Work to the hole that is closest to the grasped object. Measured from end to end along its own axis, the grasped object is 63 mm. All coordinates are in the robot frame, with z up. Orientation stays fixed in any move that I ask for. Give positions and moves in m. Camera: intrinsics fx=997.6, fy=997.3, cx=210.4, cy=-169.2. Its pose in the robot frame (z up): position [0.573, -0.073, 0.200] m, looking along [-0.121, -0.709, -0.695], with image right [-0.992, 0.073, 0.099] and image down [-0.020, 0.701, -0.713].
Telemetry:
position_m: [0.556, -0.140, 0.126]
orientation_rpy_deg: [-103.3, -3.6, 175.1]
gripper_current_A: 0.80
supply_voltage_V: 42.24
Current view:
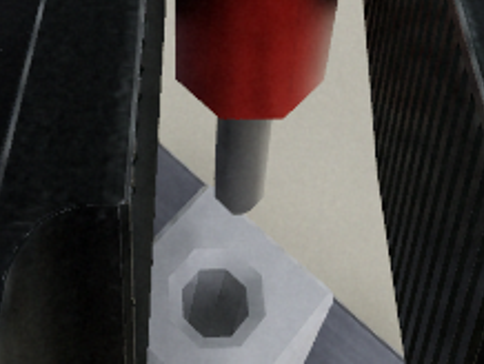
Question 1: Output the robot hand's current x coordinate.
0.556

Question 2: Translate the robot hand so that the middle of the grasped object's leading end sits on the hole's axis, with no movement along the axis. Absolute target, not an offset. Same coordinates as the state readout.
[0.557, -0.136, 0.126]

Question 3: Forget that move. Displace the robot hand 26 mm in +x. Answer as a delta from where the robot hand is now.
[0.026, 0.000, 0.000]
